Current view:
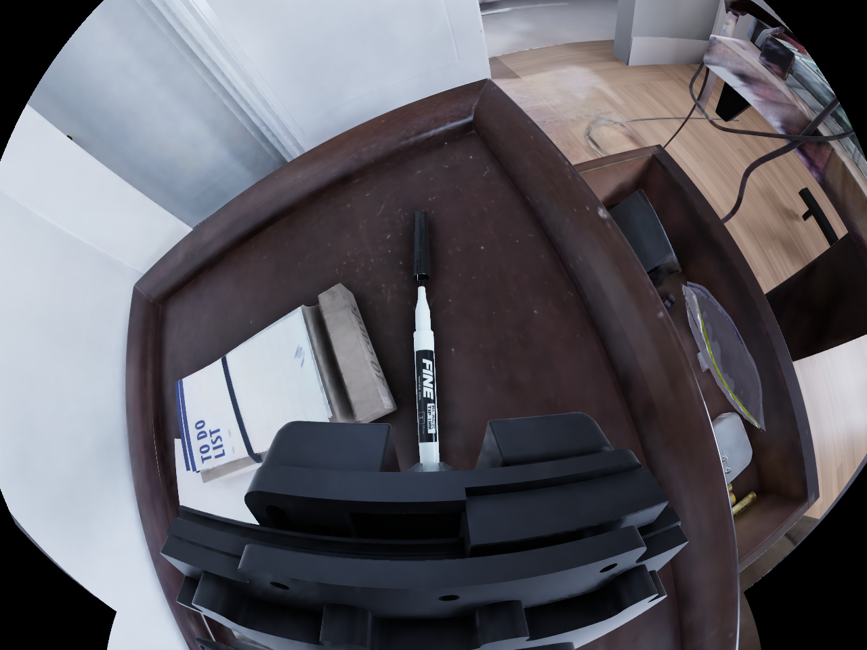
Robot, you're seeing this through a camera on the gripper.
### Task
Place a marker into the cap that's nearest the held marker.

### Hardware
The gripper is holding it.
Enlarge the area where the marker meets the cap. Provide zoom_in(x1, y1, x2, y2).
zoom_in(370, 230, 470, 330)
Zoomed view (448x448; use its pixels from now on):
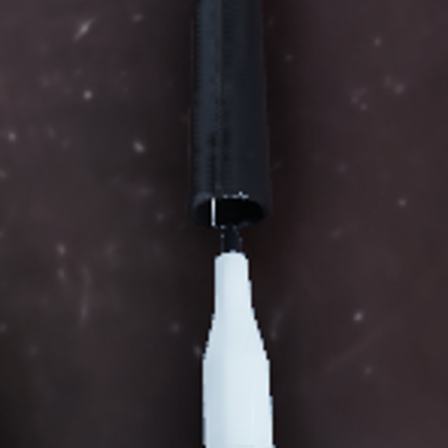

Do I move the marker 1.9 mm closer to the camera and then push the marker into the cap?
Not yet. Tilt the marker's tail end 4.3° farther from the camera, pivoting on its leading end. Then make that move, and guide it straight in.

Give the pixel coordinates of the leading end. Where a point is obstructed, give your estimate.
(229, 223)

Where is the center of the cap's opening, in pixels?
(229, 213)

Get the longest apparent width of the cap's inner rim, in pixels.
68 px

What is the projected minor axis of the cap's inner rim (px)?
29 px

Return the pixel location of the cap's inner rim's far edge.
(229, 228)

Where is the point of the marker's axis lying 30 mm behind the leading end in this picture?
(239, 436)

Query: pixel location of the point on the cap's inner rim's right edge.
(263, 213)

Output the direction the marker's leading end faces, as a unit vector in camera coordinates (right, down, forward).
[-0.05, -0.93, 0.35]

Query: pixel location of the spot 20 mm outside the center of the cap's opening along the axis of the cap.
(231, 357)

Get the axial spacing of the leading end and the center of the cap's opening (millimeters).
0.6 mm

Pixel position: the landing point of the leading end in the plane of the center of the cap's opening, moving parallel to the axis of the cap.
(229, 219)
